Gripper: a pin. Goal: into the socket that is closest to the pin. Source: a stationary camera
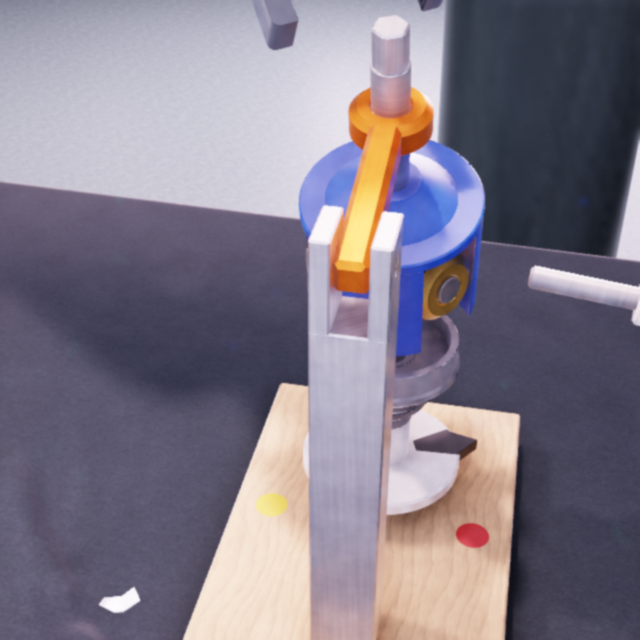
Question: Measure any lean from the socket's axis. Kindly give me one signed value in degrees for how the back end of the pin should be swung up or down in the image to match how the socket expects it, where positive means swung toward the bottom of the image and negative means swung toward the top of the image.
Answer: -5°
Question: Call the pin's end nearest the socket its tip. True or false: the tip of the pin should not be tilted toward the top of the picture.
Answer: True
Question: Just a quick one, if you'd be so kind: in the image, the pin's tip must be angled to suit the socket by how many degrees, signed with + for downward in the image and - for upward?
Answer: +5°
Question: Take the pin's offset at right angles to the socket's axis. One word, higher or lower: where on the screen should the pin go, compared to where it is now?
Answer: lower
